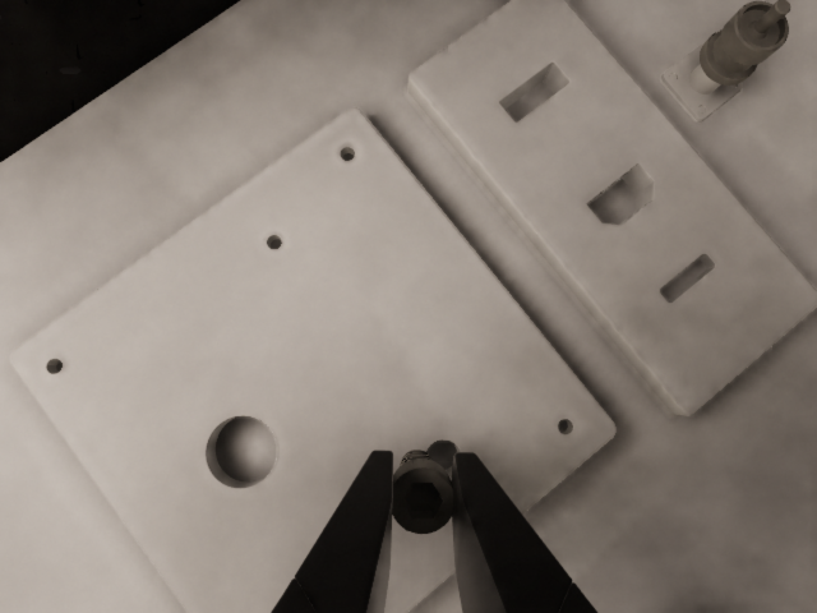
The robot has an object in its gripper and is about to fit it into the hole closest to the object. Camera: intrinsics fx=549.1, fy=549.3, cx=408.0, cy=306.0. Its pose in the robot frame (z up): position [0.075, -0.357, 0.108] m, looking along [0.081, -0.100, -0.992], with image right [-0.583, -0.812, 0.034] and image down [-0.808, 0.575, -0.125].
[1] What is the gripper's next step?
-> Tilt the object's rear end 4.0° up in the image, pivoting on its leading end. Shift the object 6.9 mm right and 1.3 mm up in the image. Then push it straight in.
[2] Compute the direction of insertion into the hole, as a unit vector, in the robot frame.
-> [0.00, 0.00, -1.00]
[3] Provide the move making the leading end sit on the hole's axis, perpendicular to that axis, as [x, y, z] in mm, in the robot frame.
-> [-3.0, -6.4, 0.0]
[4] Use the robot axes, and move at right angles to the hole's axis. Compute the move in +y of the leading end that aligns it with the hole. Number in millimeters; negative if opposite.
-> -6.4
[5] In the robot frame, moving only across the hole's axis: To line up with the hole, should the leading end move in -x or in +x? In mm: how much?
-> -x, 3.0 mm
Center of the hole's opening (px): [443, 458]
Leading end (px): [416, 466]
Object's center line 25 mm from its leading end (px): [421, 495]
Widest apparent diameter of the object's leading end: 34 px
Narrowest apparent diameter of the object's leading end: 33 px
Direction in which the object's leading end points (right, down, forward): [-0.03, 0.05, 1.00]
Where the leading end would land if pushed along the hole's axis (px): [415, 464]
